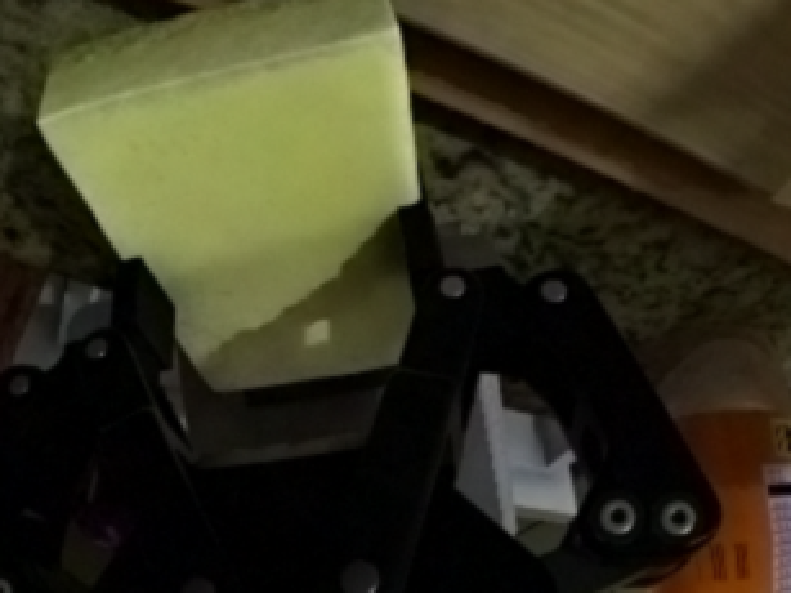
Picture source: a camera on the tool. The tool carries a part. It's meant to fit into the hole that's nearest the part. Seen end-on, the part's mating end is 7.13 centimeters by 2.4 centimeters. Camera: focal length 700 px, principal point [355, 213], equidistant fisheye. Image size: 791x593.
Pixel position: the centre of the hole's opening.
[319, 359]
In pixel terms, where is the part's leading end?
[323, 347]
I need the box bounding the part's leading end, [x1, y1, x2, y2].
[215, 294, 443, 398]
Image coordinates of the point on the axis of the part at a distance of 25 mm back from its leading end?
[306, 303]
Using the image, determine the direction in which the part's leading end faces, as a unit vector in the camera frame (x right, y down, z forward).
[0.16, 0.64, 0.76]
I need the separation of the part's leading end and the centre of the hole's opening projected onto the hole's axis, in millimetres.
11.0
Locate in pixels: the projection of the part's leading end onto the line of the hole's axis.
[307, 356]
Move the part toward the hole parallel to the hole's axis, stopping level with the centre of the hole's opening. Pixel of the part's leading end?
[335, 349]
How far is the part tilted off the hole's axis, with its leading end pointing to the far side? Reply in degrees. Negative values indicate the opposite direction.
1
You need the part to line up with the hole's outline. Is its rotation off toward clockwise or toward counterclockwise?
It's off toward counterclockwise.
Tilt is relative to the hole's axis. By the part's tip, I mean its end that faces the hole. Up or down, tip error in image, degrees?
Down 25°
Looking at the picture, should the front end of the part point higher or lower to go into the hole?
higher
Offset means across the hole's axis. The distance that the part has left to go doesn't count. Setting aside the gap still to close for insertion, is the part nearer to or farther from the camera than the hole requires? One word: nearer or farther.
nearer
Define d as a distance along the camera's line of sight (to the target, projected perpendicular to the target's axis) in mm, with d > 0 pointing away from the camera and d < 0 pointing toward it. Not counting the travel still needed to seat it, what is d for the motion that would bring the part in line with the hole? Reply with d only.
4.6
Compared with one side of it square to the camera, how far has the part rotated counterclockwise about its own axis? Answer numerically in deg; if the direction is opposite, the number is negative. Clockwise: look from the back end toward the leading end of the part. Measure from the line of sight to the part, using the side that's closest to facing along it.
-13
